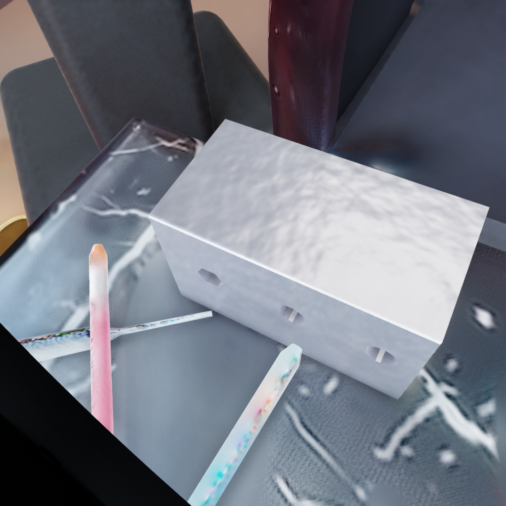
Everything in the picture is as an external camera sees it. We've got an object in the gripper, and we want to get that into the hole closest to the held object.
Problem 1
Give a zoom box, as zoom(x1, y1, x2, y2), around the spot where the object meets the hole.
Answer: zoom(240, 270, 410, 440)
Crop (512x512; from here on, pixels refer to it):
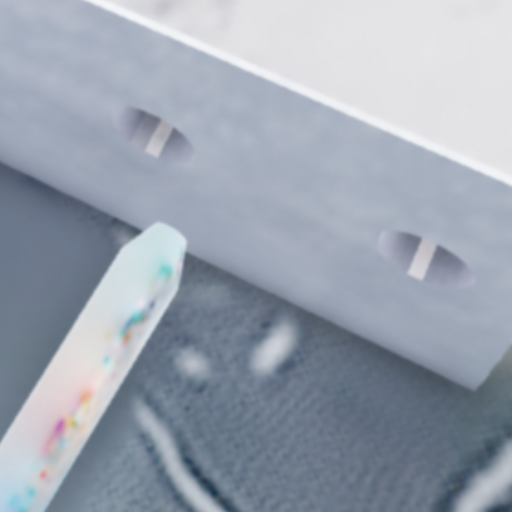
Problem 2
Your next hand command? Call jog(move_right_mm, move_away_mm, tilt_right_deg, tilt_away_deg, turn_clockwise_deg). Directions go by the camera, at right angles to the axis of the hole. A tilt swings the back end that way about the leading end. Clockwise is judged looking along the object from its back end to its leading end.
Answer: jog(-6.9, 1.6, 4, 2, 0)
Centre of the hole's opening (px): (150, 134)
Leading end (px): (170, 234)
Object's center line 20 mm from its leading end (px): (73, 392)
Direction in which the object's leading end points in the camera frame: [0.53, -0.71, 0.46]
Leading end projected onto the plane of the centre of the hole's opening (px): (208, 159)
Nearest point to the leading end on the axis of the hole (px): (111, 207)
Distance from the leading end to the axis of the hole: 7.1 mm
